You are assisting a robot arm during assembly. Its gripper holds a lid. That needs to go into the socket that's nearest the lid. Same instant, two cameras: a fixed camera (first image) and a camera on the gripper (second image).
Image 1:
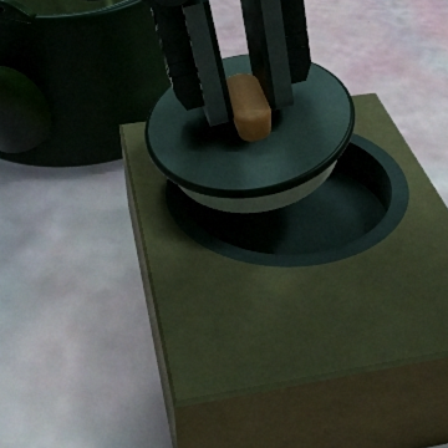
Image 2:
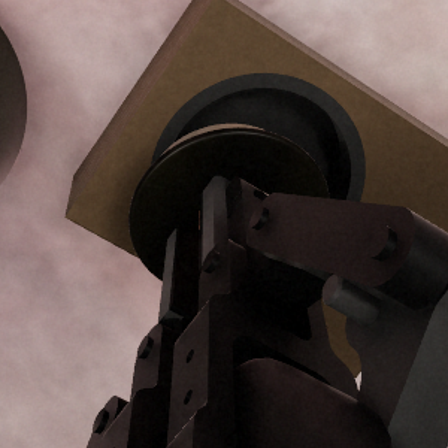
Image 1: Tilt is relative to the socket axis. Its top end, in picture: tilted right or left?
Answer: left

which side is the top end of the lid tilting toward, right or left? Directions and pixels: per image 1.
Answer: left

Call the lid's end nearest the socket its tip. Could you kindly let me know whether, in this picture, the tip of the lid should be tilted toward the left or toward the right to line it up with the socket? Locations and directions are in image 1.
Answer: The tip should be tilted toward the left.

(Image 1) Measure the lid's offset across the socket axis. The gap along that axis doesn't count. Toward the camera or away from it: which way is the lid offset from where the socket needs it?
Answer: Away

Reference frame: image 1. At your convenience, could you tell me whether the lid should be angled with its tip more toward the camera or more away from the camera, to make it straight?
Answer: Toward

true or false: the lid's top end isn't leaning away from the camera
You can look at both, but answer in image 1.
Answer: true

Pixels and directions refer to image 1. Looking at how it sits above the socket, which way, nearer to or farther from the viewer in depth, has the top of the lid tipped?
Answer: Toward the viewer

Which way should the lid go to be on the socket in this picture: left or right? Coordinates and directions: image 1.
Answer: right
